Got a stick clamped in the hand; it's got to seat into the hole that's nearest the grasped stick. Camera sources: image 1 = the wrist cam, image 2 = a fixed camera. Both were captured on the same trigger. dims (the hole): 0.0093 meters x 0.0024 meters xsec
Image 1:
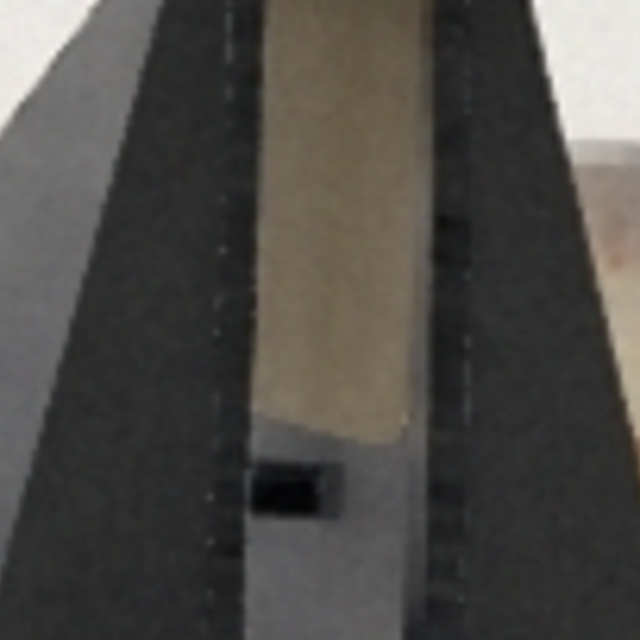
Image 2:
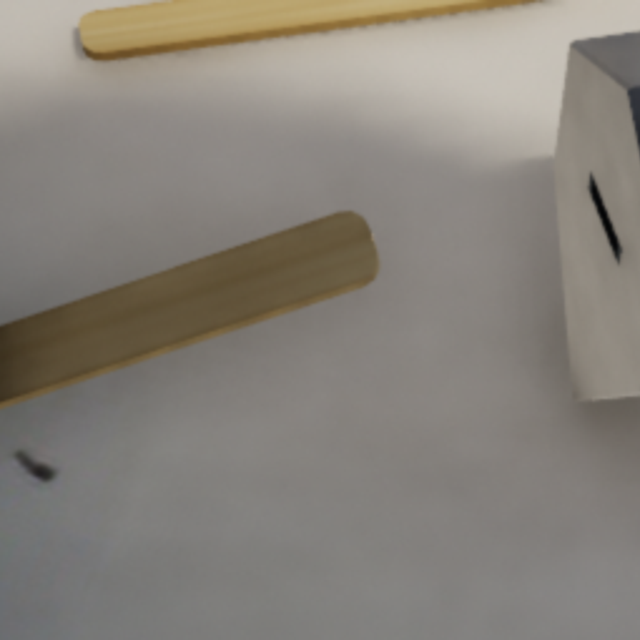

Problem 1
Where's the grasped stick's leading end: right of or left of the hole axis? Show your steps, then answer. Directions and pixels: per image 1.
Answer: Leading end at (309, 409), hole at (227, 486)
Gap along the axis ≈ 25.1 mm
Pushed straight in, it lands at (301, 451)
Its miss has a component of 73.6 px right
Scale that way ≈ 20.14 px/mm
Offset = 73.6 / 20.14 = 3.7 mm
Answer: Right
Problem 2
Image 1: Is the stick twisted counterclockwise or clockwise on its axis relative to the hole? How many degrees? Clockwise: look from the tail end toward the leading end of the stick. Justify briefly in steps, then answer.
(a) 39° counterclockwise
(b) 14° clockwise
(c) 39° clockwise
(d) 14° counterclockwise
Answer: Across its leading end, its midline runs from (221, 383) to (398, 434)
Matched to the hole, that would run from (217, 405) to (401, 413)
So it's rolled about 14° clockwise
Answer: b
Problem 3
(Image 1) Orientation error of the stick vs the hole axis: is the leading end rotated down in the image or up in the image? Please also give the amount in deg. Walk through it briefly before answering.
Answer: Leading end at (309, 409)
30 mm back along its center line: (330, 137)
If it were straight, that would be at (323, 339)
The difference has a component of 204.9 px up in the image
At about 27.75 px/mm, that's 204.9 / 27.75 = 7.4 mm
Its tail end leans asin(7.4 / 30) = 14° that way, so its leading end points down in the image
Answer: Down, 14°
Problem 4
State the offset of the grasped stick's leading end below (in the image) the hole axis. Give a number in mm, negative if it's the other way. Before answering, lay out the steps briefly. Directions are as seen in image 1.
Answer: Leading end at (309, 409), hole at (227, 486)
Gap along the axis ≈ 25.1 mm
Pushed straight in, it lands at (301, 451)
Its miss has a component of 35.5 px up in the image
Scale that way ≈ 20.53 px/mm
Offset = 35.5 / 20.53 = 1.7 mm
Answer: -1.7
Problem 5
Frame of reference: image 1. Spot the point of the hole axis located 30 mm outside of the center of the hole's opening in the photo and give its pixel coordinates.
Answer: (224, 440)
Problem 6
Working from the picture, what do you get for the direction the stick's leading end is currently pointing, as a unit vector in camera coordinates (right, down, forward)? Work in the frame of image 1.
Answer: [-0.05, 0.46, 0.89]
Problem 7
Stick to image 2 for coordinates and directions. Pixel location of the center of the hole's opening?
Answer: (604, 218)
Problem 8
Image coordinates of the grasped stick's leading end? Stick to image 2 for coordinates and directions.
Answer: (374, 241)
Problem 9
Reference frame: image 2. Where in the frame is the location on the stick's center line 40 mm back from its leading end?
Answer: (25, 358)
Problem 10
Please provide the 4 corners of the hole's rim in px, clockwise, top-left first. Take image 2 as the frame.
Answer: (593, 179), (618, 243), (616, 257), (591, 193)
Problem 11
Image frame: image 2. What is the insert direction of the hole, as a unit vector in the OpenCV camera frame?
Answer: [0.96, -0.19, 0.22]
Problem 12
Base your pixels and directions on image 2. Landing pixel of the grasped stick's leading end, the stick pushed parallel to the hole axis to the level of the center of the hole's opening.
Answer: (593, 205)
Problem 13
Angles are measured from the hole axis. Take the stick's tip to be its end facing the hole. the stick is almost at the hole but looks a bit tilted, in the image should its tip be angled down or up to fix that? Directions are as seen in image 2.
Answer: its tip should be angled down.
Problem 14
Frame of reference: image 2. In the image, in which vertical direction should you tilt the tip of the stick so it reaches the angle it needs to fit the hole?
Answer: Down
